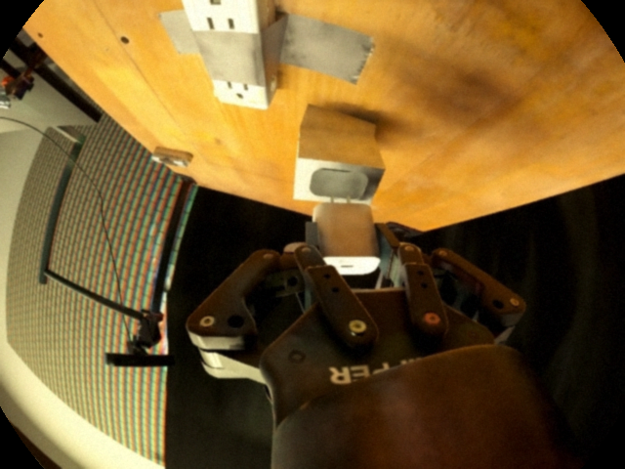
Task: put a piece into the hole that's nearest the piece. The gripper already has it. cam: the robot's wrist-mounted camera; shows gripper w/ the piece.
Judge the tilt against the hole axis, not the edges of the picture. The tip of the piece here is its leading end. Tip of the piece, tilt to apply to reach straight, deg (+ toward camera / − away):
-5.2°

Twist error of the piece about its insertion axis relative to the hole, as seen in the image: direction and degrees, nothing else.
counterclockwise 4.2°

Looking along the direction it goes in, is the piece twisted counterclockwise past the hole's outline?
Yes.

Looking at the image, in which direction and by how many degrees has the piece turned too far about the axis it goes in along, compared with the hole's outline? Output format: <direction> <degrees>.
counterclockwise 4.2

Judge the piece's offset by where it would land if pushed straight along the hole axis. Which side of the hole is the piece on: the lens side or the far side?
the far side

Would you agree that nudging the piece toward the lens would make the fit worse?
No

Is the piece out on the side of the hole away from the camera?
Yes
